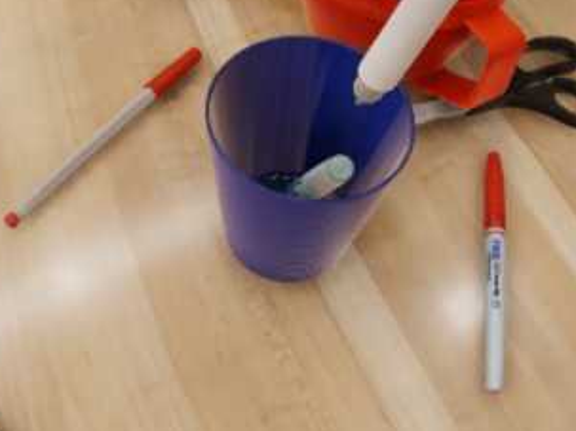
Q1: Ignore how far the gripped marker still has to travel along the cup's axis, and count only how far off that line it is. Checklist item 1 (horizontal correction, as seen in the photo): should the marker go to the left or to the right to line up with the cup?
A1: Left
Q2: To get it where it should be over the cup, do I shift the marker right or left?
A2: left
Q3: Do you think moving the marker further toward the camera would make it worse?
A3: Yes
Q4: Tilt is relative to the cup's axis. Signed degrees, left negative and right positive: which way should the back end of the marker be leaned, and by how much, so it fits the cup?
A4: -10.9°
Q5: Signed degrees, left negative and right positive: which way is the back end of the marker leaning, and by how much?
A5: +10.9°
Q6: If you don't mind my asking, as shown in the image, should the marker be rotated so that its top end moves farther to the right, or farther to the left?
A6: Its top end should move 10.9° farther to the left.
